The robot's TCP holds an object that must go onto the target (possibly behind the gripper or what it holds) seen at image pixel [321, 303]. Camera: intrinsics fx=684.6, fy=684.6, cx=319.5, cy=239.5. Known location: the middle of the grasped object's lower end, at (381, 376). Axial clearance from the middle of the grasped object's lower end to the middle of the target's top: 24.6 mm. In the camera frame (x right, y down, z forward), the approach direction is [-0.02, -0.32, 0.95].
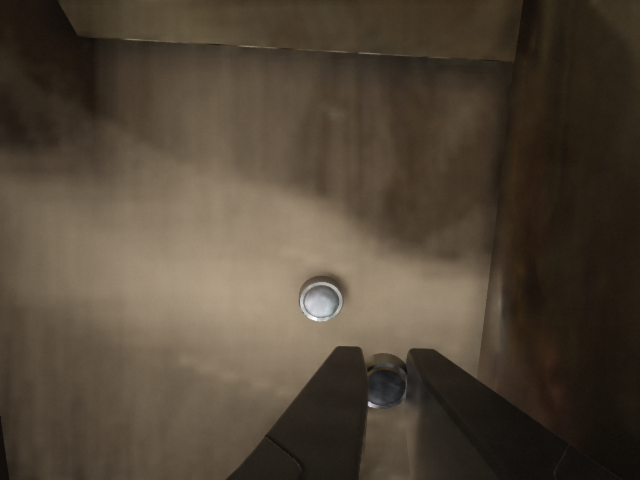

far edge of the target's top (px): (324, 323)
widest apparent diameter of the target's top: 44 px
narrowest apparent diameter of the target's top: 41 px
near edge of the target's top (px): (318, 282)
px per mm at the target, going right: 5.2
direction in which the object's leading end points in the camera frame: [-0.01, -0.33, 0.94]
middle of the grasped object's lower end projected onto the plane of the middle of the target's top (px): (368, 311)
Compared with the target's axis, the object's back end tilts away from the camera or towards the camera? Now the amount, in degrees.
0°
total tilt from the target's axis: 0°
